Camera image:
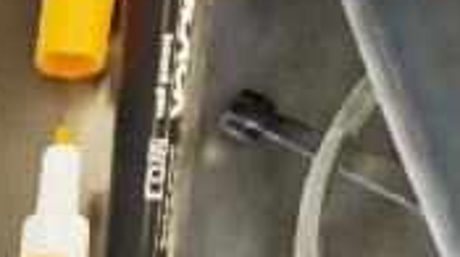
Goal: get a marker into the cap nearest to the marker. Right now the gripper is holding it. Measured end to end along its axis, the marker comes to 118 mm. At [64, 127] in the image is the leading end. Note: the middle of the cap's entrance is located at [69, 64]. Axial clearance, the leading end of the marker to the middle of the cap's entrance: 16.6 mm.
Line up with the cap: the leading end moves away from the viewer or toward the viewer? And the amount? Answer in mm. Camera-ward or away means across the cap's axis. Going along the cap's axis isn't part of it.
Away, 5 mm
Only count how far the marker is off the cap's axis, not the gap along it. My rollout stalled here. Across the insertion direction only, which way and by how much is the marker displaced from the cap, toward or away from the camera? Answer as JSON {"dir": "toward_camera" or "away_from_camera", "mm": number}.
{"dir": "toward_camera", "mm": 5}
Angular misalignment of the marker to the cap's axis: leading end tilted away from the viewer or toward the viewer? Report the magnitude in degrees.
Away, 13°
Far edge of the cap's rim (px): [67, 75]
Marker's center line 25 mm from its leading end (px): [56, 222]
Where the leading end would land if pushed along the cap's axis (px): [74, 57]
